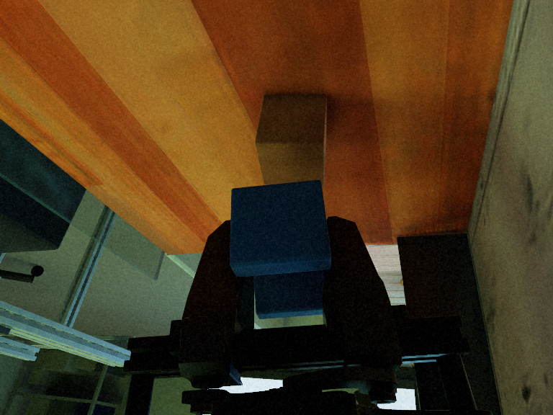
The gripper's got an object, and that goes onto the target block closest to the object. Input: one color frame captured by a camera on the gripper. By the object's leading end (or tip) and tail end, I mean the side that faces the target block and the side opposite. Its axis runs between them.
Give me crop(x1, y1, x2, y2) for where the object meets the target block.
crop(110, 70, 380, 340)
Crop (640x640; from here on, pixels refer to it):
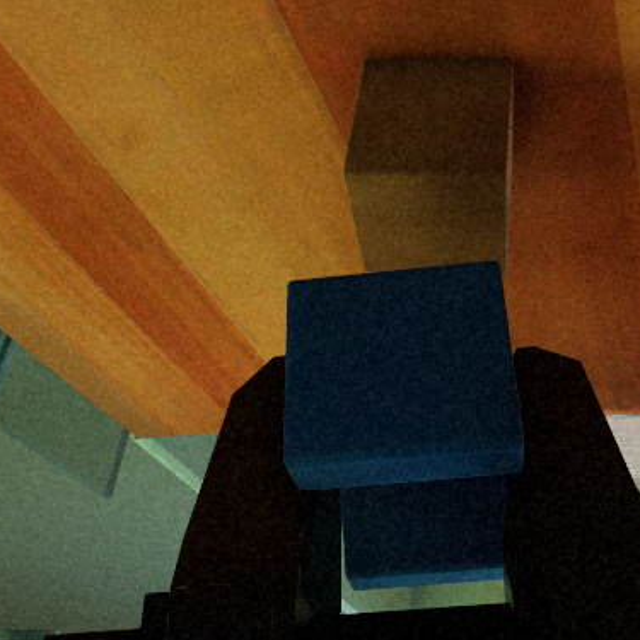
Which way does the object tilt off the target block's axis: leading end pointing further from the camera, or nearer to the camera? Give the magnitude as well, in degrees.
Nearer, 1°
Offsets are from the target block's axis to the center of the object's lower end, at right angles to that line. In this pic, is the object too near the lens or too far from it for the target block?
Too near
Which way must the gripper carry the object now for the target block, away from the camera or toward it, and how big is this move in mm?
Away from the camera, 1 mm.
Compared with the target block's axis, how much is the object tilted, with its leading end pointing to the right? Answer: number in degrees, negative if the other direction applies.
-9
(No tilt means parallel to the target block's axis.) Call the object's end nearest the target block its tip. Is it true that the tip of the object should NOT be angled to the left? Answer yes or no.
yes
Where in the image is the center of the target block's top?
x=429, y=227
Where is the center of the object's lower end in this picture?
x=411, y=370
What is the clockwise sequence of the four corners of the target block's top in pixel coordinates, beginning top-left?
x=339, y=171, x=508, y=173, x=508, y=277, x=363, y=273
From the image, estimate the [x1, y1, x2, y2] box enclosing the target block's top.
[339, 171, 508, 277]
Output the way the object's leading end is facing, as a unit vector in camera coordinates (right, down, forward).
[-0.05, -0.85, 0.53]
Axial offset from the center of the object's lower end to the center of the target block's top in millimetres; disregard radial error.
31 mm
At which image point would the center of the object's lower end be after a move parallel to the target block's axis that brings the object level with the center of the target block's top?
x=428, y=224
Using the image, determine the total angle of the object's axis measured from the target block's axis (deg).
9°
